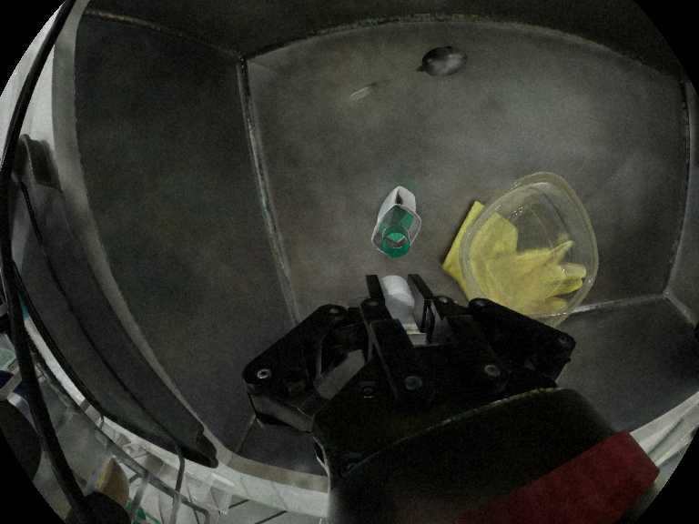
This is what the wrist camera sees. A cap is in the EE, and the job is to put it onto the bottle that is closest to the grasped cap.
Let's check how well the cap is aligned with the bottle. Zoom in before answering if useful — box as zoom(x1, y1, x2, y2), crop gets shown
zoom(320, 220, 440, 340)
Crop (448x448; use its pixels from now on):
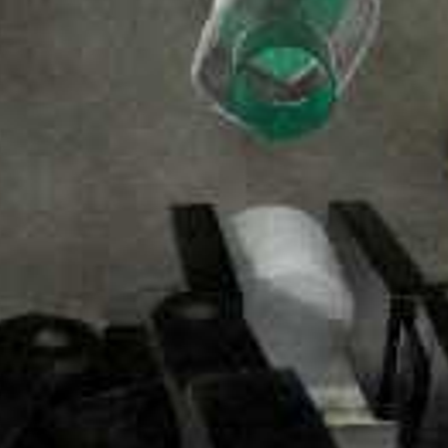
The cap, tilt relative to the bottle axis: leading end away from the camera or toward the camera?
Toward
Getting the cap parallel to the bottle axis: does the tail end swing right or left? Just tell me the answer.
Left
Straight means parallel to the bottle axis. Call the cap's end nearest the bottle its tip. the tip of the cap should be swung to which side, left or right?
right
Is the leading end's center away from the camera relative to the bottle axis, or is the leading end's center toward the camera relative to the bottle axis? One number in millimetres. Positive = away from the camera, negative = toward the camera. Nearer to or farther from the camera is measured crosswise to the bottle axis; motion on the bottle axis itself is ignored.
19.2
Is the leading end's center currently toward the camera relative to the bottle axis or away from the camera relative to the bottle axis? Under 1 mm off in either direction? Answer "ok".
Away
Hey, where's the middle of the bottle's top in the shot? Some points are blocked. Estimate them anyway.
[283, 91]
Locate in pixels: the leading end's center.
[264, 262]
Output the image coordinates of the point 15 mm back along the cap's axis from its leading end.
[282, 315]
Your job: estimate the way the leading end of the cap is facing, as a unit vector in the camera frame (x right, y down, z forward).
[-0.06, -0.47, 0.88]
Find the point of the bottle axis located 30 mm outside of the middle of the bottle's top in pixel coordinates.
[281, 157]
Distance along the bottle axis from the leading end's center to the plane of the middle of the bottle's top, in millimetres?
31.5 mm
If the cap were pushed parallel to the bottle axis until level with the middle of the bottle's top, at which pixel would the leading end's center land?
[269, 181]
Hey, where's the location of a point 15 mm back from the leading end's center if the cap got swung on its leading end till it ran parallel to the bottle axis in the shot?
[261, 310]
